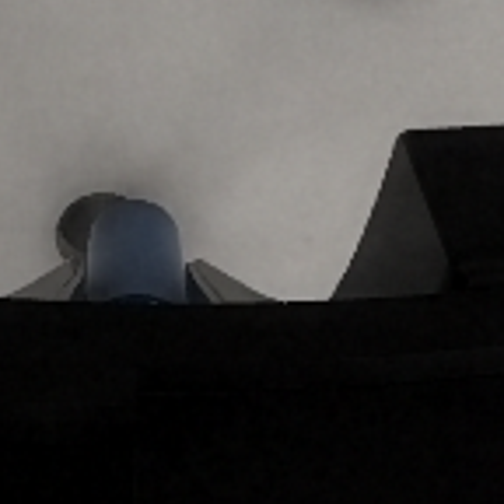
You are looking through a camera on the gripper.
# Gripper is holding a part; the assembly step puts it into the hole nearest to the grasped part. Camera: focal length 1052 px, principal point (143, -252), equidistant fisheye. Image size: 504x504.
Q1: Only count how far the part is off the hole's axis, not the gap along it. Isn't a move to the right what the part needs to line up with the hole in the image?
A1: No
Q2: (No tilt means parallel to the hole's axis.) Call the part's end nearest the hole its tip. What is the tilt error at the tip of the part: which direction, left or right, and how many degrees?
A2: Right, 4°
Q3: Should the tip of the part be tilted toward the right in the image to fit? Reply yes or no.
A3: no
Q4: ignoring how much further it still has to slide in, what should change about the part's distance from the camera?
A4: make it closer
